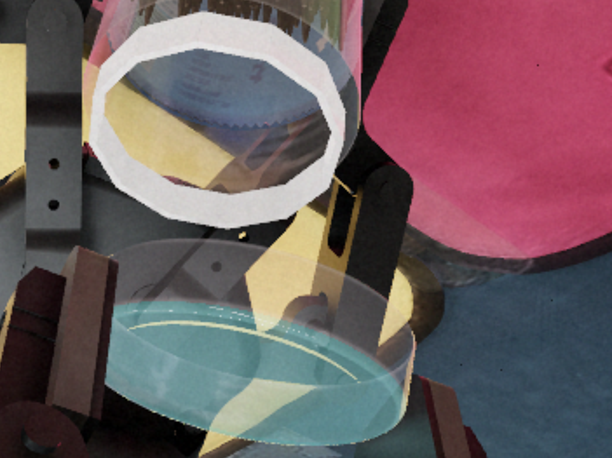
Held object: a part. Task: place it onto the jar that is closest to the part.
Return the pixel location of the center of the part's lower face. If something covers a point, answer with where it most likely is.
(251, 319)

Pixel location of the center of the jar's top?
(213, 143)

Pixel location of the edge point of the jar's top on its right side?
(340, 160)

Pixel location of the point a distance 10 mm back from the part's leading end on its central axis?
(238, 374)

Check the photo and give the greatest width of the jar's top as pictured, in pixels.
252

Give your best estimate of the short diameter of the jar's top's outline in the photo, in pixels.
181

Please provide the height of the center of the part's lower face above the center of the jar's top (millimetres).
40.1

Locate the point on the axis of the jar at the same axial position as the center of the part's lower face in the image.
(187, 309)

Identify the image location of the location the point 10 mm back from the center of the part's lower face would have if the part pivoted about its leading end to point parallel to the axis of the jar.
(245, 368)

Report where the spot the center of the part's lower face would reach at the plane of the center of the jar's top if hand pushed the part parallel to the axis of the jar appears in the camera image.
(270, 151)

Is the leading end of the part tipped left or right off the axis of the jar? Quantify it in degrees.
5° right

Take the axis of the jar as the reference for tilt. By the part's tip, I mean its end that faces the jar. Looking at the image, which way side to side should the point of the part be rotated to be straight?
Left

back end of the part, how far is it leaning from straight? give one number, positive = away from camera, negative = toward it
+14°

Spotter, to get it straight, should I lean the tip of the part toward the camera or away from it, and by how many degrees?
Away from the camera, 14°
